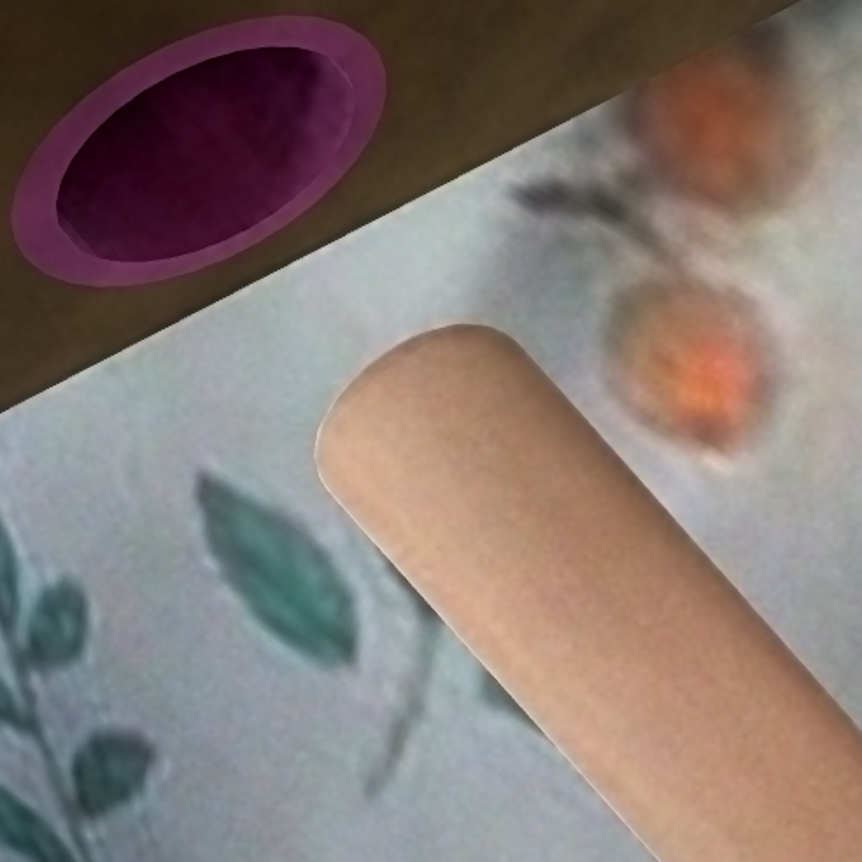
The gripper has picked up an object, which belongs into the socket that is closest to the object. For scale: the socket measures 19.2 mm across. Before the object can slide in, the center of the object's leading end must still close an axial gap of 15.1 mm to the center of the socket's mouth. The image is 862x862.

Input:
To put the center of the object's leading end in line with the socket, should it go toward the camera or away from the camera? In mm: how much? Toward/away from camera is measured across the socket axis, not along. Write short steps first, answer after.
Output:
Leading end at (383, 368), socket at (216, 160)
Gap along the axis ≈ 15.1 mm
Pushed straight in, it lands at (237, 190)
Its miss has a component of 37.2 px away from the camera
Scale that way ≈ 8.43 px/mm
Offset = 37.2 / 8.43 = 4.4 mm
So: toward, 4.4 mm

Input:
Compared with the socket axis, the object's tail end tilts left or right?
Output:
right

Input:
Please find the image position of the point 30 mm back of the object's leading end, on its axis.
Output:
(685, 707)

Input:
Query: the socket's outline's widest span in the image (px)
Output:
324 px

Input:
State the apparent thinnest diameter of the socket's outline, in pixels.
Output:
172 px

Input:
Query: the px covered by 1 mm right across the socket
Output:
16.7
